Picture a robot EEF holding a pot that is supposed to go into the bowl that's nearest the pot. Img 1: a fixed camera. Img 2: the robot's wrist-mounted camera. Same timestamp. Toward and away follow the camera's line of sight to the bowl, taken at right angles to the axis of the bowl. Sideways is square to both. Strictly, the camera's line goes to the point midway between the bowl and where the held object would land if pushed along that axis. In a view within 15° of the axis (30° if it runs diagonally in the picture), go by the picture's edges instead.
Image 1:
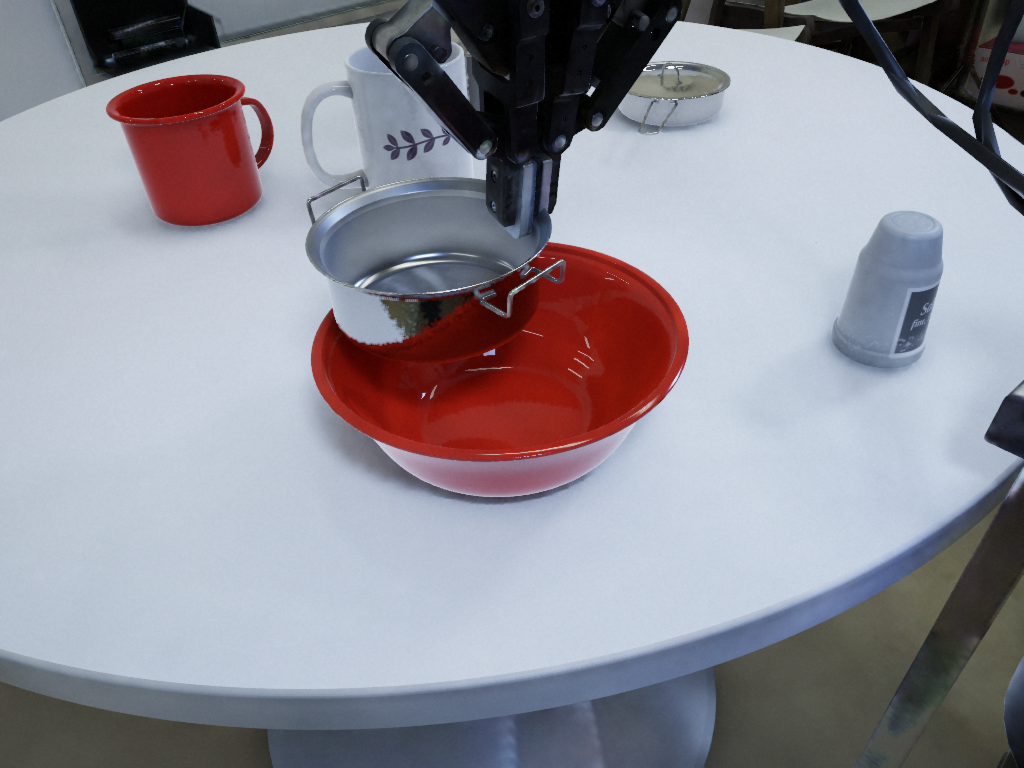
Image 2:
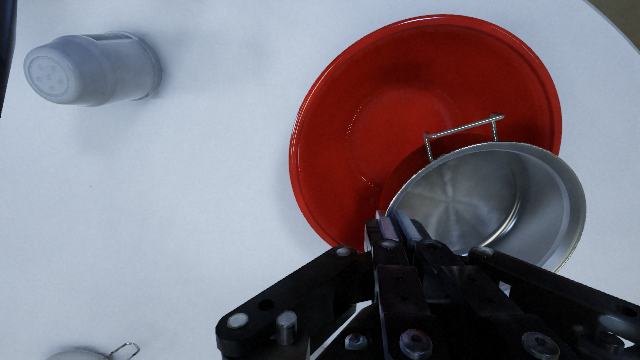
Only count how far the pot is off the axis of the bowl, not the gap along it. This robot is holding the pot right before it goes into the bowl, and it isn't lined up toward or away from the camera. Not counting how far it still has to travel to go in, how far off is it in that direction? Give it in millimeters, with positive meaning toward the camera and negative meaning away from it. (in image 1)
-11.3 mm
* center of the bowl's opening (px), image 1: [498, 329]
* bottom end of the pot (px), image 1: [438, 308]
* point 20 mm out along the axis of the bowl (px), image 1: [495, 290]
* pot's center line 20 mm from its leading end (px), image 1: [434, 269]
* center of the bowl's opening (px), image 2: [422, 166]
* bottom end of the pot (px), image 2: [450, 201]
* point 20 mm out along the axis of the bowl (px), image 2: [433, 179]
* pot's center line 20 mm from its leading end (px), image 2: [463, 217]
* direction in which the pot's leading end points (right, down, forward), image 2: [0.01, -0.41, 0.91]
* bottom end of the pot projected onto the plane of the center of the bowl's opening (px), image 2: [446, 196]
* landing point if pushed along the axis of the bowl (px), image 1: [440, 320]
